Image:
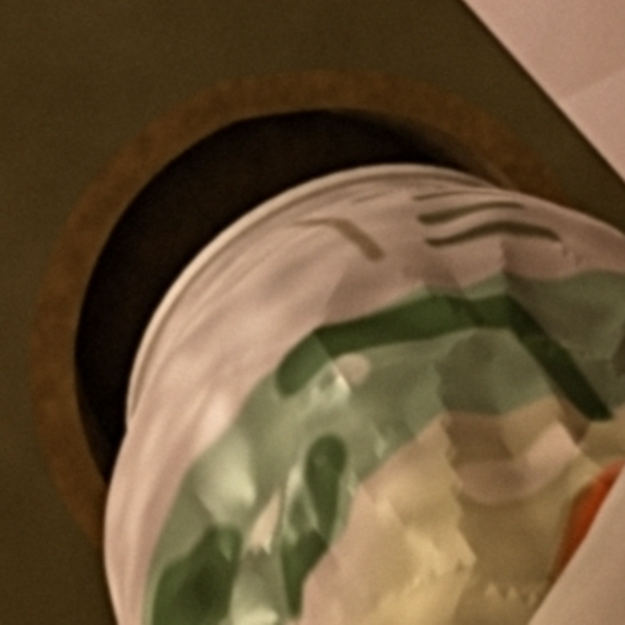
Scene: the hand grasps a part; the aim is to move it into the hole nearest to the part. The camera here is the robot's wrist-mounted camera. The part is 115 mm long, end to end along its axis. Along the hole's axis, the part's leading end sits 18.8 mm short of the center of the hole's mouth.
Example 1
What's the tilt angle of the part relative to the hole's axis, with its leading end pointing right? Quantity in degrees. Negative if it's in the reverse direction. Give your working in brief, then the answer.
Leading end at [367, 383]
30 mm back along its center line: [474, 549]
If it were straight, that would be at [443, 452]
The difference has a component of 37.3 px right
At about 10.34 px/mm, that's 37.3 / 10.34 = 3.6 mm
Its rear end leans asin(3.6 / 30) = 7° that way, so its leading end points left
Final answer: -7
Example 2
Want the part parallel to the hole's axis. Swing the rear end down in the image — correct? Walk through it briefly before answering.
Leading end at [367, 383]
30 mm back along its center line: [474, 549]
If it were straight, that would be at [443, 452]
The difference has a component of 106.9 px down in the image
At about 10.63 px/mm, that's 106.9 / 10.63 = 10.1 mm
Its rear end leans asin(10.1 / 30) = 20° that way, so its leading end points up in the image
Final answer: no
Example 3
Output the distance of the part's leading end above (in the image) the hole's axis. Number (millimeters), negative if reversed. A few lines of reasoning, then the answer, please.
Leading end at [367, 383], hole at [337, 354]
Gap along the axis ≈ 18.8 mm
Pushed straight in, it lands at [334, 354]
Its miss has a component of 0.3 px up in the image
Scale that way ≈ 7.57 px/mm
Offset = 0.3 / 7.57 = 0.0 mm
Final answer: 0.0
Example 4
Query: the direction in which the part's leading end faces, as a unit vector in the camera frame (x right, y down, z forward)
[-0.37, -0.39, 0.84]
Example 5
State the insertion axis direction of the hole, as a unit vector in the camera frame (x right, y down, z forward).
[-0.28, -0.06, 0.96]
